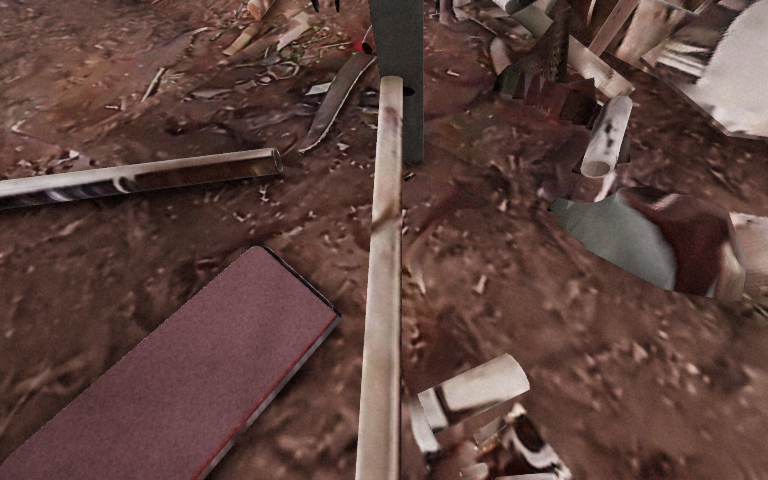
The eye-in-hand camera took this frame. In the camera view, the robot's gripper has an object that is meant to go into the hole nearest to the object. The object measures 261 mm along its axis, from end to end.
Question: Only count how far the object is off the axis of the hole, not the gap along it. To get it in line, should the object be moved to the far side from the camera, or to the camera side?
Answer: To the far side from the camera, 9.3 mm.
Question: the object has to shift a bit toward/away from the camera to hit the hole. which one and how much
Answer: away, 9.3 mm
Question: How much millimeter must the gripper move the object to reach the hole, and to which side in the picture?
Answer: 7.5 mm to the right
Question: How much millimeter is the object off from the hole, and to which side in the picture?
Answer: 7.5 mm to the left
